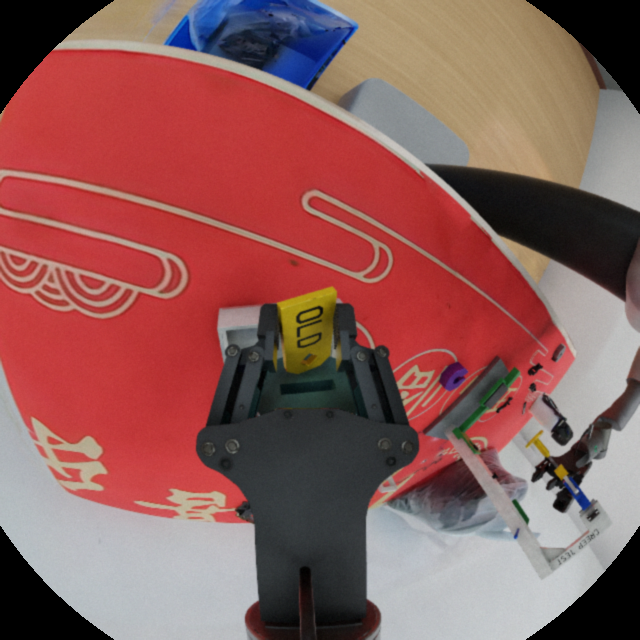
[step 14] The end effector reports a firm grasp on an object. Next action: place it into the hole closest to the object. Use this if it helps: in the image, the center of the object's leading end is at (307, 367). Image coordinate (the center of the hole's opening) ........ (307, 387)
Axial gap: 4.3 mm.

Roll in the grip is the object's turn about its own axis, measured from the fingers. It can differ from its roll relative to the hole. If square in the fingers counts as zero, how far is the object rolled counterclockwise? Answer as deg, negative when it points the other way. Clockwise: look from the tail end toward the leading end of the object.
25
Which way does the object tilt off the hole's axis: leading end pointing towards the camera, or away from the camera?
Away
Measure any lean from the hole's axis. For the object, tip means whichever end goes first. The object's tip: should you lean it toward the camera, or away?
toward
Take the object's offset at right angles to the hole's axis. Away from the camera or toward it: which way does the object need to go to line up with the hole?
toward
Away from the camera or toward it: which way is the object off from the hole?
away
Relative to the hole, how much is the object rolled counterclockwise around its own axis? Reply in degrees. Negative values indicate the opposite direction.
17
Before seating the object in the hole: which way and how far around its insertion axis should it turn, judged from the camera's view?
clockwise 17°
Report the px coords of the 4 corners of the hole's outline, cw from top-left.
(279, 384), (333, 379), (336, 389), (280, 394)
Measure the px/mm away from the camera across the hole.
1.2
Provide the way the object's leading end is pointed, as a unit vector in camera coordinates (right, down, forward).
[-0.04, 0.70, 0.71]
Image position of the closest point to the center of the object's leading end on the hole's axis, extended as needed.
(307, 382)
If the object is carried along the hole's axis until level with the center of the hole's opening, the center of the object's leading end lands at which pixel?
(307, 371)
